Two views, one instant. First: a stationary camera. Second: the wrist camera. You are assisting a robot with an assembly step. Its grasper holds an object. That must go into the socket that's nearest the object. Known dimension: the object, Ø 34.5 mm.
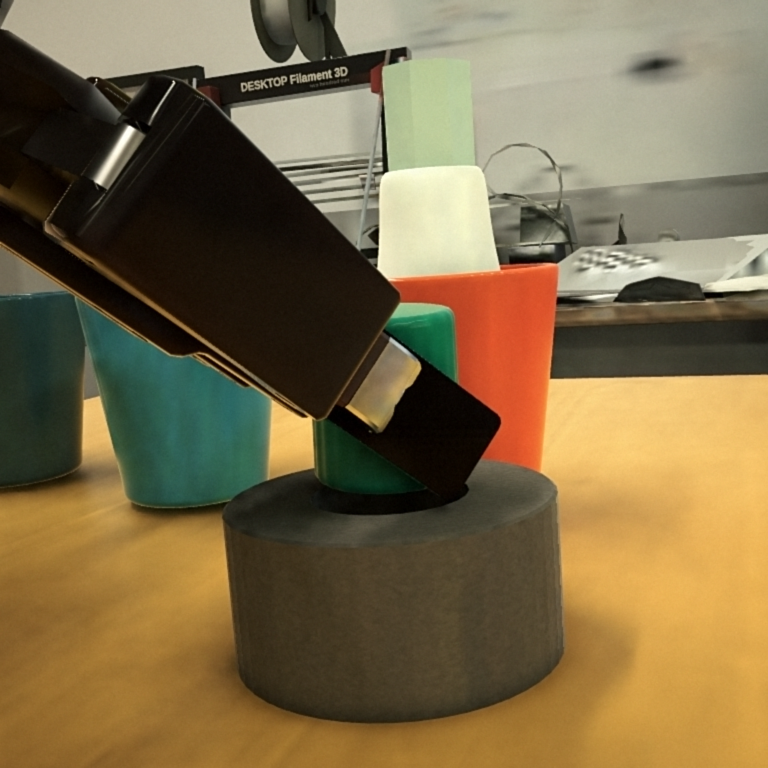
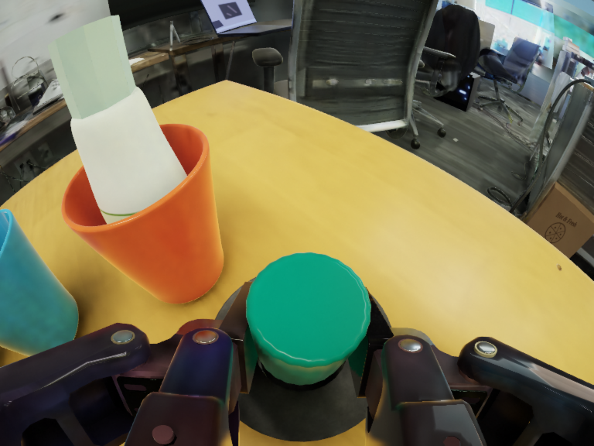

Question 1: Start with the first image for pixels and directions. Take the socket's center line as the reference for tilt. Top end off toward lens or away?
toward
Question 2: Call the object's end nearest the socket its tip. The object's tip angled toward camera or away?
away
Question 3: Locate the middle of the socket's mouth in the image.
[389, 492]
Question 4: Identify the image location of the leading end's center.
[389, 473]
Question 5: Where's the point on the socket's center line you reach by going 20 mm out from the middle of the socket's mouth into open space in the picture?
[383, 408]
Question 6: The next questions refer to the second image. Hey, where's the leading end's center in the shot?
[301, 341]
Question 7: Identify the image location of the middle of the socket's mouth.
[301, 345]
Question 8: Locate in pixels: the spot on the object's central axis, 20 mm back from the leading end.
[304, 325]
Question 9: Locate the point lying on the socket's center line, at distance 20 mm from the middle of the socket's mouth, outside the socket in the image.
[301, 330]
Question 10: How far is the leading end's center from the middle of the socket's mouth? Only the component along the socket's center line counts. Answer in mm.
5 mm
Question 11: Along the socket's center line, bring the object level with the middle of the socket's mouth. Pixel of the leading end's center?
[301, 344]
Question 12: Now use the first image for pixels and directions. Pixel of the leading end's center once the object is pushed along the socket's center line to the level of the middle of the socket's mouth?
[390, 492]
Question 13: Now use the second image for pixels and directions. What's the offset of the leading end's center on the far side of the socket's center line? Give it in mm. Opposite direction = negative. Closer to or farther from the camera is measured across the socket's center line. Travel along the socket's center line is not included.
0
